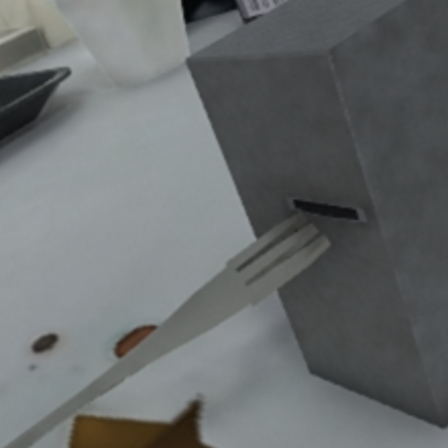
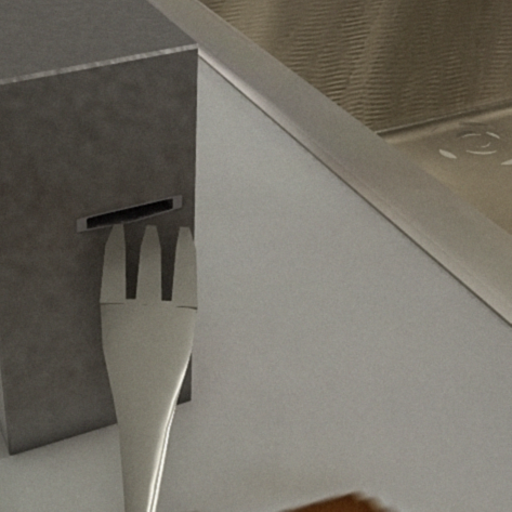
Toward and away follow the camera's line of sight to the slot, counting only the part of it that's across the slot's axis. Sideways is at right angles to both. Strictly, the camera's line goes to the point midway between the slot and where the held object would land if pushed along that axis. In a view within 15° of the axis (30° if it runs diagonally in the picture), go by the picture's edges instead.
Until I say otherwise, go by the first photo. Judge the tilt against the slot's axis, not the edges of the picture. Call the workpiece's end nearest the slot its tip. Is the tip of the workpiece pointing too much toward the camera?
Yes

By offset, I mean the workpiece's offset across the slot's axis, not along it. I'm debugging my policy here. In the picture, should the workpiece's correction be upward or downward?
Upward

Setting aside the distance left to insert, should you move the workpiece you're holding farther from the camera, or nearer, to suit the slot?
Farther

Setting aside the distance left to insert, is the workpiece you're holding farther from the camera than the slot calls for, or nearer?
Nearer

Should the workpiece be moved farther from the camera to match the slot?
Yes
